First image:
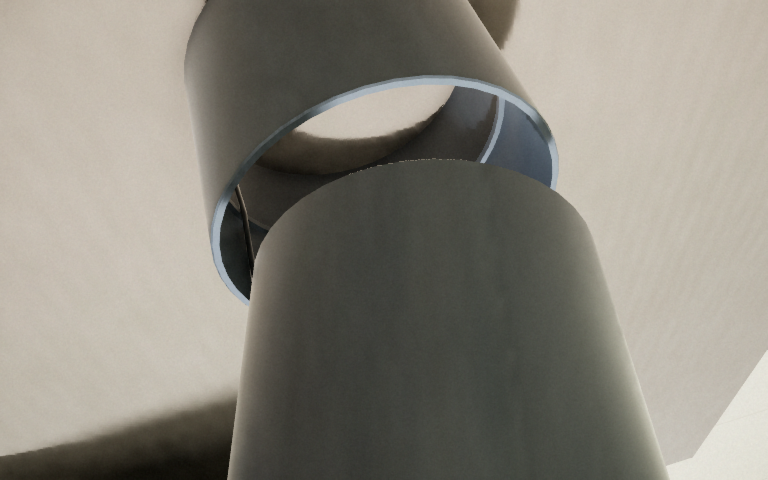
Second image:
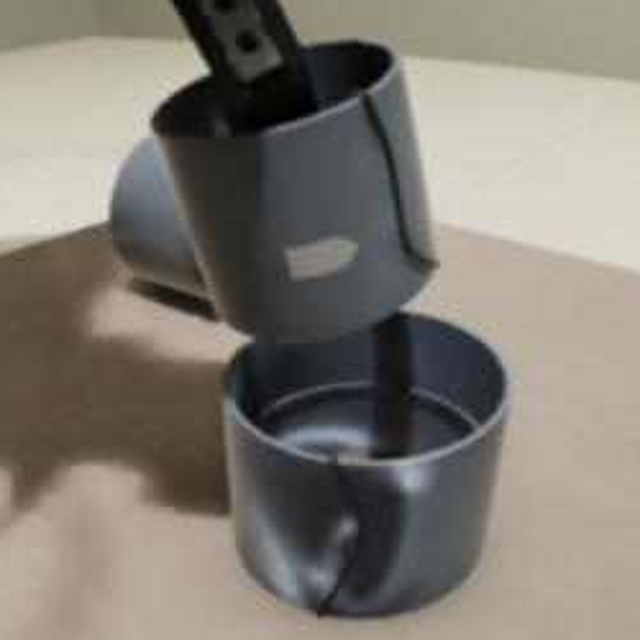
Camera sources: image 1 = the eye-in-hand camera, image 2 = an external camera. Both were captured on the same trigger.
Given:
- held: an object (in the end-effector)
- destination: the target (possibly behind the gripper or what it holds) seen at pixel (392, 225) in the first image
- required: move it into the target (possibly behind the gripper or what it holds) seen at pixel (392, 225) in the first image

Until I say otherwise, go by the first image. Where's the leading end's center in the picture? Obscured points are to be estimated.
[425, 284]
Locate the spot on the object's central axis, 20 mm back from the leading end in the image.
[432, 366]
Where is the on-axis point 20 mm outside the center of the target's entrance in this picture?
[416, 286]
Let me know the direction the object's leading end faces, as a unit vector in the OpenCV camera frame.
[-0.03, -0.73, 0.68]
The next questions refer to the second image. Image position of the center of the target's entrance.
[367, 373]
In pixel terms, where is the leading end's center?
[326, 272]
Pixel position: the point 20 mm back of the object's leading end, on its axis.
[311, 215]
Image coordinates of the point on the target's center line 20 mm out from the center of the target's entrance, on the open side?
[369, 316]
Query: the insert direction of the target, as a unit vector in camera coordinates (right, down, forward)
[0.07, 0.95, 0.29]
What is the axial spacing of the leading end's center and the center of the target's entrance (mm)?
30.4
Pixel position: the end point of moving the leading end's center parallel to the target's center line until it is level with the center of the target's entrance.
[327, 358]
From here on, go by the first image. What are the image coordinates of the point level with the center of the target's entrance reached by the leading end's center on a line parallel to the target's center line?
[385, 183]
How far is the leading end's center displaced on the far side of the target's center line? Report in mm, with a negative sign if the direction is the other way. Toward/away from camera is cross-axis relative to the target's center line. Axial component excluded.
-15.4
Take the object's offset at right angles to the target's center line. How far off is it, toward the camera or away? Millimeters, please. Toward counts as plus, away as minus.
+15.4 mm
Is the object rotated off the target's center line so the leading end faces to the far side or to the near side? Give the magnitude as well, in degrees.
7° to the far side
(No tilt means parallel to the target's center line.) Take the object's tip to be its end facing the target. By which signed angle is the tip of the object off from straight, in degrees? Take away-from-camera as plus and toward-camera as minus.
+7°
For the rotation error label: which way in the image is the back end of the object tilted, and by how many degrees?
Left, 13°
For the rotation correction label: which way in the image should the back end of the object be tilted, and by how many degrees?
Right, 13°
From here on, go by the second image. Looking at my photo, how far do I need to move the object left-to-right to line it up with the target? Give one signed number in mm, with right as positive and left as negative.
+12.8 mm
